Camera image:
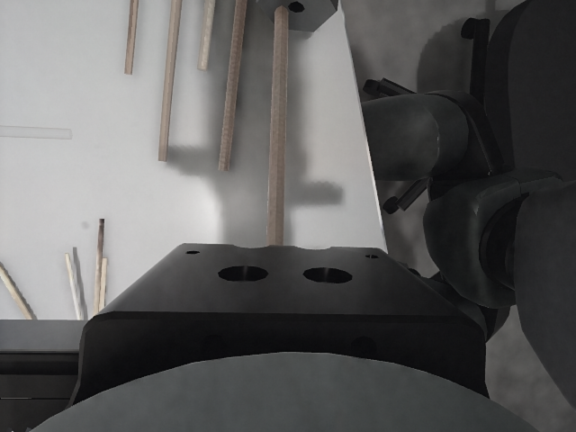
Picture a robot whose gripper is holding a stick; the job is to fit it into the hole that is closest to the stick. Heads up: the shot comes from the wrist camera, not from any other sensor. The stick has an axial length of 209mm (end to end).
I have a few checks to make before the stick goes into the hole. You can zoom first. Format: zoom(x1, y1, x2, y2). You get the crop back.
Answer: zoom(250, 0, 350, 100)
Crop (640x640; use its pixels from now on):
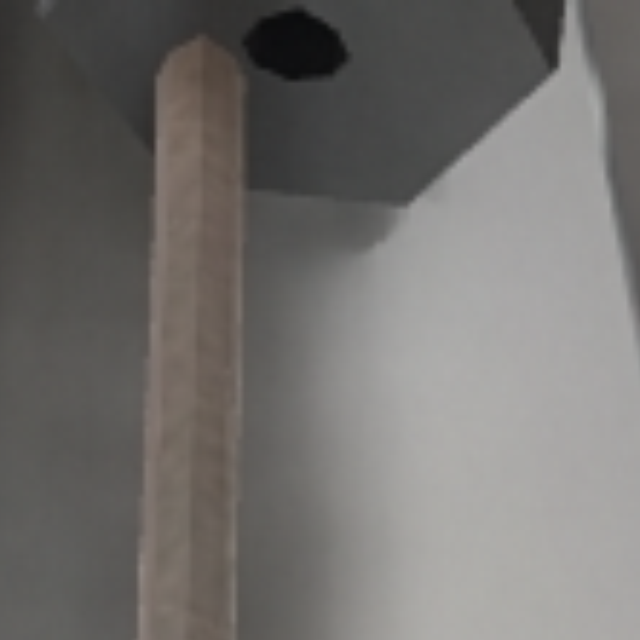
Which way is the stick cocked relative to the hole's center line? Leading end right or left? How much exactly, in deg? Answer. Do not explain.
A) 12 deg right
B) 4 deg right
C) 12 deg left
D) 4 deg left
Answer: D
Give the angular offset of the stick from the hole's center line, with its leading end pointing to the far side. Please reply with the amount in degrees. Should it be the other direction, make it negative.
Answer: 13
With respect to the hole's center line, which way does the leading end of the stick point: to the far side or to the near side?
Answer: far side
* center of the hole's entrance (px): (297, 47)
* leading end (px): (200, 75)
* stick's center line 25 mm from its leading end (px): (194, 312)
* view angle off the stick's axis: 40 deg
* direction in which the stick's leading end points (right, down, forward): [0.01, -0.95, 0.31]
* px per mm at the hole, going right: 12.0
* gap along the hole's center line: 3.4 mm
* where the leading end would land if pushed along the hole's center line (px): (205, 36)
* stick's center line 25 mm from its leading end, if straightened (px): (166, 357)
